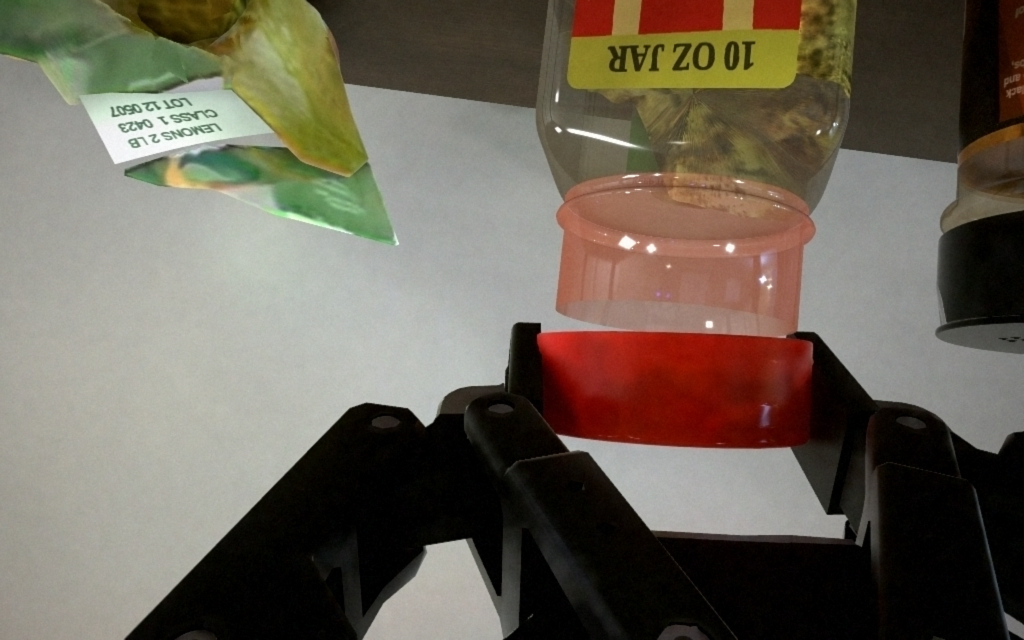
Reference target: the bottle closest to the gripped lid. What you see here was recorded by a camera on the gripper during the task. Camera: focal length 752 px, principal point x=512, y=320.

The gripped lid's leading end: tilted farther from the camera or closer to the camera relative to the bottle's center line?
closer
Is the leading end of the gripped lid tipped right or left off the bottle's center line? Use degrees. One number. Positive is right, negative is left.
-4
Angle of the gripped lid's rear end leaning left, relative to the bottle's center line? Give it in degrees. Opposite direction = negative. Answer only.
-4
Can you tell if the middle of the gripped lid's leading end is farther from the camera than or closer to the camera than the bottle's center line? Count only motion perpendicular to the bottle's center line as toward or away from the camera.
farther
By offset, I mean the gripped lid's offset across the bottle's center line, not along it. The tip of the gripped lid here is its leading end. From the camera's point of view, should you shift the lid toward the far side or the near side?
The near side
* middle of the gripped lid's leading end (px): x=669, y=338
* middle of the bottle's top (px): x=680, y=232
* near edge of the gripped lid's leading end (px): x=671, y=332
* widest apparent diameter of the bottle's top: 261 px
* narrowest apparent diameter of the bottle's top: 65 px
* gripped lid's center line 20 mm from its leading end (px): x=667, y=435
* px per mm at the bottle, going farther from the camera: 1.2
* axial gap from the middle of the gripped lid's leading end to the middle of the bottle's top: 21.9 mm
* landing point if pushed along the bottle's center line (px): x=679, y=235
